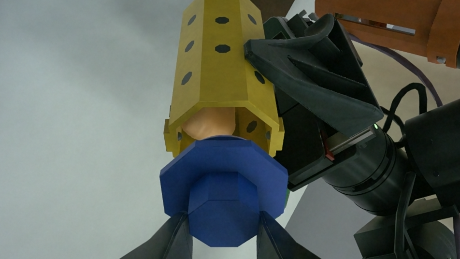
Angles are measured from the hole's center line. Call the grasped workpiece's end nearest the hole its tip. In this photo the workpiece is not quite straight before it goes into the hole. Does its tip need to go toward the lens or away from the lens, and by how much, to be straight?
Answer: Toward the lens, 9°

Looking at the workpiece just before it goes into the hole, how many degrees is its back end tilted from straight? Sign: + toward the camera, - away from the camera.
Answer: +9°

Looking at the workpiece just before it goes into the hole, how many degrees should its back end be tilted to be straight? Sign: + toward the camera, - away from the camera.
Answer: -9°
